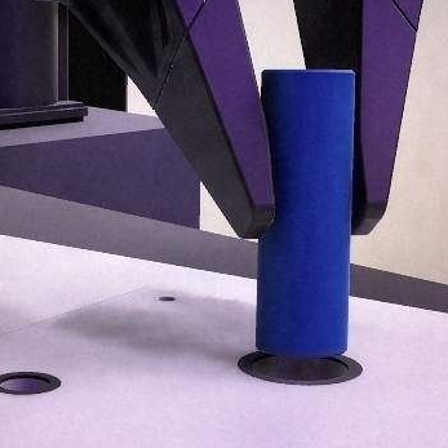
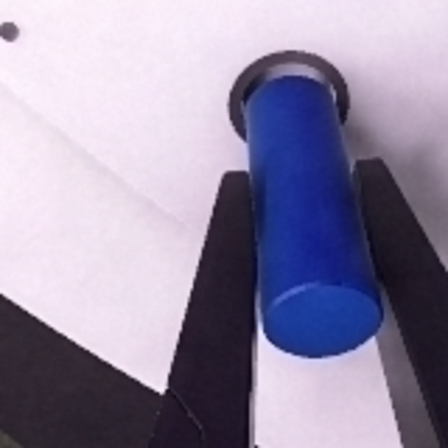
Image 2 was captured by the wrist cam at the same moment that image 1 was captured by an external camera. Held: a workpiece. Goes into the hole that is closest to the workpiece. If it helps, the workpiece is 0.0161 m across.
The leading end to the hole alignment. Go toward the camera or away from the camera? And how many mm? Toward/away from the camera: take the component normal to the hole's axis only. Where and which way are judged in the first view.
Away, 0.4 mm

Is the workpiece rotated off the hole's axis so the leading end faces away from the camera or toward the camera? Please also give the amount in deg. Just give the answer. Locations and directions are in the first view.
Toward, 6°

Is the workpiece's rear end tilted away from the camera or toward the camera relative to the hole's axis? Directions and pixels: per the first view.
Away
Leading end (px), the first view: [301, 349]
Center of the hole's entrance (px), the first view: [299, 365]
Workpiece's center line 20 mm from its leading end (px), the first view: [304, 237]
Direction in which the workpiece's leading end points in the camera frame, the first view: [-0.01, 1.00, 0.09]
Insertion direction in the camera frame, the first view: [-0.01, 0.98, 0.20]
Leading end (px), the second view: [290, 111]
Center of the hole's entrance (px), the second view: [289, 105]
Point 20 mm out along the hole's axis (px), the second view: [302, 165]
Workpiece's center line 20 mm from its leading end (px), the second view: [301, 184]
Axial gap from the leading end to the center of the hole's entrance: 3.1 mm
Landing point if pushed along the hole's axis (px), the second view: [288, 103]
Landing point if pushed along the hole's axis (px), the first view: [300, 366]
